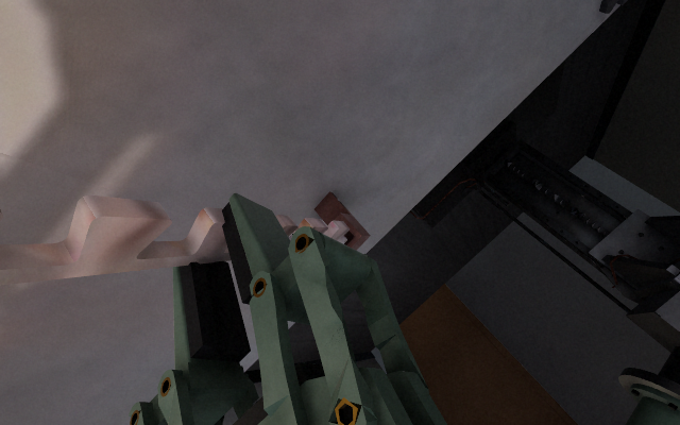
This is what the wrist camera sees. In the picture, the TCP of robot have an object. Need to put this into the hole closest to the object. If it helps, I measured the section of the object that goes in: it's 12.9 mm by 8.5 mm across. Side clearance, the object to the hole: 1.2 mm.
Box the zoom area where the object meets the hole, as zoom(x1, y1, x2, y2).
zoom(290, 180, 400, 290)
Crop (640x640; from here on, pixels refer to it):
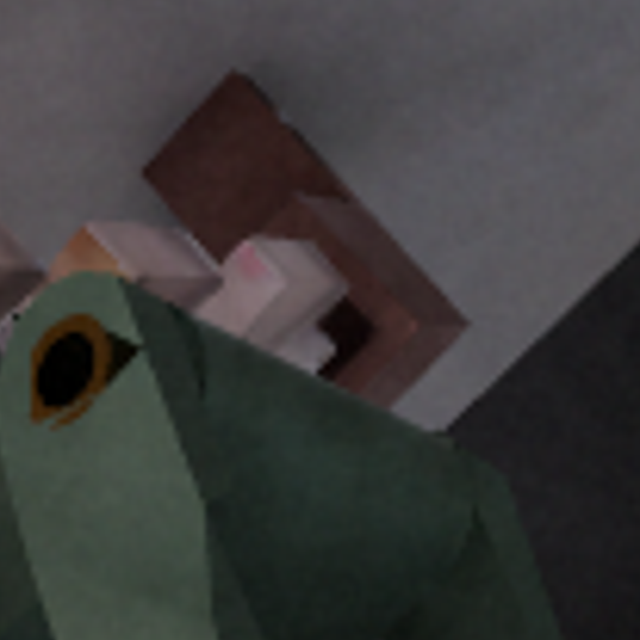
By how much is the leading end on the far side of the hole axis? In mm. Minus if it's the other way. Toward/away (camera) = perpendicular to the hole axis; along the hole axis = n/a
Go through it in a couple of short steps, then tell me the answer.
Leading end at [295, 355], hole at [323, 340]
Gap along the axis ≈ 5.2 mm
Pushed straight in, it lands at [306, 355]
Its miss has a component of 17.7 px to the far side
Scale that way ≈ 5.84 px/mm
Offset = 17.7 / 5.84 = 3.0 mm
Answer: 3.0
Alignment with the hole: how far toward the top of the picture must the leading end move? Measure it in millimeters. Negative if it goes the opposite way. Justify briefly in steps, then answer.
Leading end at [295, 355], hole at [323, 340]
Gap along the axis ≈ 5.2 mm
Pushed straight in, it lands at [306, 355]
Its miss has a component of 13.9 px toward the bottom of the picture
Scale that way ≈ 6.2 px/mm
Offset = 13.9 / 6.2 = 2.2 mm
Answer: 2.2
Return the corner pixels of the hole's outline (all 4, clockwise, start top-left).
[333, 282], [379, 331], [314, 398], [269, 350]
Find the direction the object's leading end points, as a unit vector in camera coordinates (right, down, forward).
[0.36, 0.06, 0.93]
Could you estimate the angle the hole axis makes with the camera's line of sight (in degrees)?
20 deg
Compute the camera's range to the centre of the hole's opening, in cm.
32.5 cm
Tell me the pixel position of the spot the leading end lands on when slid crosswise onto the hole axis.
[312, 341]
